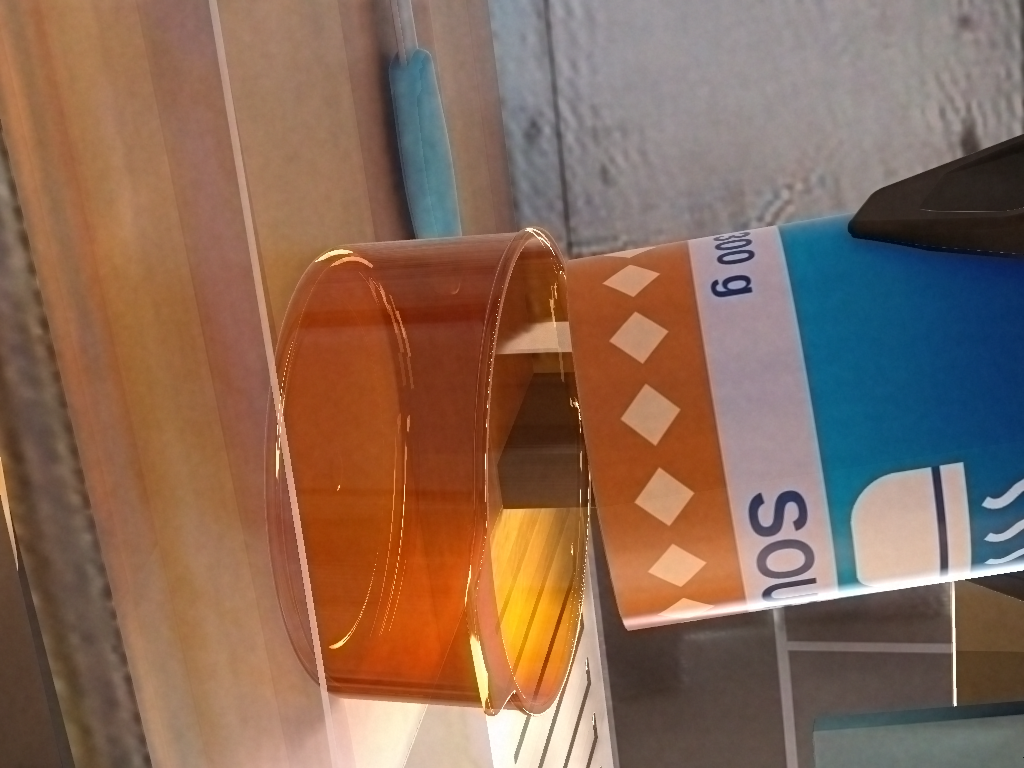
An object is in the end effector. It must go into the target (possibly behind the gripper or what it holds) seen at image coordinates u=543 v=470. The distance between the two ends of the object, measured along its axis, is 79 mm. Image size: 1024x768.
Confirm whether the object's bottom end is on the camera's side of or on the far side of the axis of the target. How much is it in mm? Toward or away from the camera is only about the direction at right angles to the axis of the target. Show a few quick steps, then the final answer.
Leading end at [597, 445], target at [543, 470]
Gap along the axis ≈ 8.9 mm
Pushed straight in, it lands at [547, 445]
Its miss has a component of 4.1 px away from the camera
Scale that way ≈ 1.23 px/mm
Offset = 4.1 / 1.23 = 3.3 mm
Answer: 3.3 mm to the far side

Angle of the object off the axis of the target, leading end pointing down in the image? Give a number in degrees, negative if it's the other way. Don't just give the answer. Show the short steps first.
Leading end at [597, 445]
50 mm back along its center line: [884, 399]
If it were straight, that would be at [887, 444]
The difference has a component of 45.7 px up in the image
At about 5.86 px/mm, that's 45.7 / 5.86 = 7.8 mm
Its tail end leans asin(7.8 / 50) = 9° that way, so its leading end points down in the image
Answer: 9

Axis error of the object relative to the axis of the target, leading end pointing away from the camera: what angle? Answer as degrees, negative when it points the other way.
-8
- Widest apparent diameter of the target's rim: 464 px
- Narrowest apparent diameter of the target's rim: 101 px
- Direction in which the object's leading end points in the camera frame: [-0.98, 0.16, 0.09]
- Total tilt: 12 degrees
